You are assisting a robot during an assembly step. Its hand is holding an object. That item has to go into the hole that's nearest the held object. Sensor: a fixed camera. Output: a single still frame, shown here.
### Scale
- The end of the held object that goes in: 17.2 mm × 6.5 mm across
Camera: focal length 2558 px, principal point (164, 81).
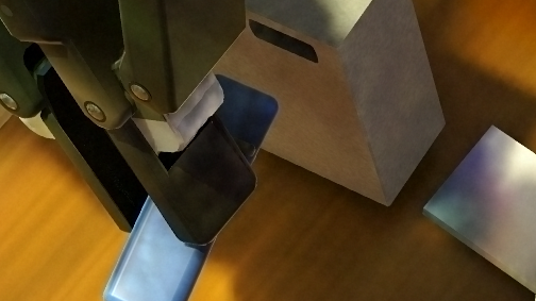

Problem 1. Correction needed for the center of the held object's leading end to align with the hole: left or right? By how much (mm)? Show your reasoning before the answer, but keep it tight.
Leading end at (247, 86), hole at (283, 41)
Gap along the axis ≈ 13.6 mm
Pushed straight in, it lands at (281, 40)
Its miss has a component of 2.0 px left
Scale that way ≈ 4.53 px/mm
Offset = 2.0 / 4.53 = 0.4 mm
Final answer: 0.4 mm right

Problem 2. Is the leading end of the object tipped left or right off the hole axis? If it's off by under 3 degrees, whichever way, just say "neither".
left

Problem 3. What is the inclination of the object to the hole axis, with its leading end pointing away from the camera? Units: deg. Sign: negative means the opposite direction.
-5

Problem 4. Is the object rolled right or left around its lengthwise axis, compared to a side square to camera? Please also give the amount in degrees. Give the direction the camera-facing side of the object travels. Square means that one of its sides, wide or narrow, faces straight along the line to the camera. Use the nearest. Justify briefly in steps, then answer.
Across its leading end, its midline runs from (213, 72) to (281, 101)
Square to the camera, that would run from (213, 69) to (281, 103)
So it's rolled about 12° left
Final answer: 12 degrees left

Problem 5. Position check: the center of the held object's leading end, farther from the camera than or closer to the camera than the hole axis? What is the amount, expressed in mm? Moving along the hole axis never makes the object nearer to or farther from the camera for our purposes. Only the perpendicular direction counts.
0.2 mm farther

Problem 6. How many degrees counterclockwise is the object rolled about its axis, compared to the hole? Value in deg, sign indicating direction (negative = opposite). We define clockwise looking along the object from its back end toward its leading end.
-15

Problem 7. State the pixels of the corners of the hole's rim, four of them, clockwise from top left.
(246, 16), (313, 46), (320, 65), (253, 35)

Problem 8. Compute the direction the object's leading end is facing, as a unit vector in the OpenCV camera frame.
[0.44, -0.86, 0.26]

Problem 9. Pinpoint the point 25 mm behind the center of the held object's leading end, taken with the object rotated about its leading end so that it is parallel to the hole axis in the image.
(184, 174)

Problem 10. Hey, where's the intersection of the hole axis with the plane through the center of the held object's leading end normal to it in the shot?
(249, 87)
